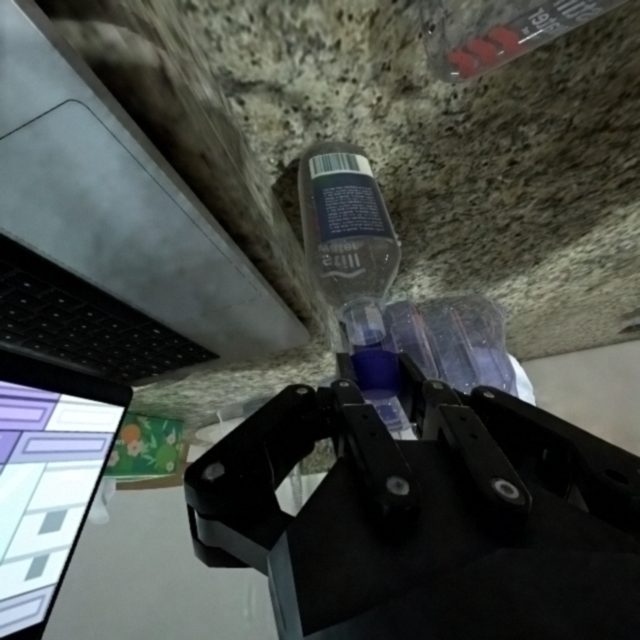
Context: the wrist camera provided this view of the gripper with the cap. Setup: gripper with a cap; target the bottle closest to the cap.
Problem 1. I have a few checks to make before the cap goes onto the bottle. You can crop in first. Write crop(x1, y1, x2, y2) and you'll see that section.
crop(300, 300, 420, 420)
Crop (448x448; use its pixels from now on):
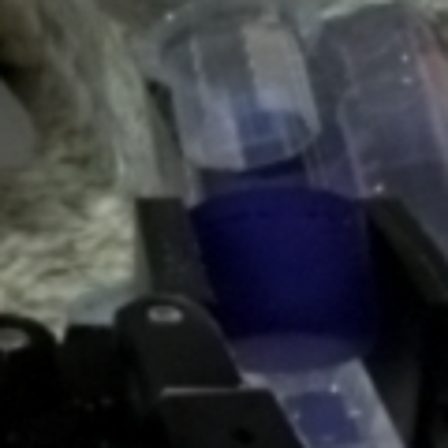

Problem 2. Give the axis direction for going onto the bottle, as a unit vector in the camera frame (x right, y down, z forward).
[-0.11, -0.86, 0.51]

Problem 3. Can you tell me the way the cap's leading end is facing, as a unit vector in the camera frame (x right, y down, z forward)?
[0.00, -0.86, 0.50]

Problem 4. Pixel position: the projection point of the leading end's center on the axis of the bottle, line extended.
(271, 234)

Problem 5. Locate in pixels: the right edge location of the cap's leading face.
(365, 215)

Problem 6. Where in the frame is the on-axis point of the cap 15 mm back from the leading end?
(278, 317)

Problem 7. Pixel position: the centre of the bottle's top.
(251, 140)

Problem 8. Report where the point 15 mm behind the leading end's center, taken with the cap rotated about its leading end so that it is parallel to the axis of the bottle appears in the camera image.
(289, 316)

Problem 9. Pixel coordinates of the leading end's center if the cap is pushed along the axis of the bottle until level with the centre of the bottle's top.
(248, 127)

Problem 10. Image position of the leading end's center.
(269, 223)

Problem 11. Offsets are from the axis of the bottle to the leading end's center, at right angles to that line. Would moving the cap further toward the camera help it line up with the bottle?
No

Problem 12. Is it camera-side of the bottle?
Yes.

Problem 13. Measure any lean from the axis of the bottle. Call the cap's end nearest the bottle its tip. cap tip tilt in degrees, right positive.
6.4

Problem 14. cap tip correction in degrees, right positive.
-6.4
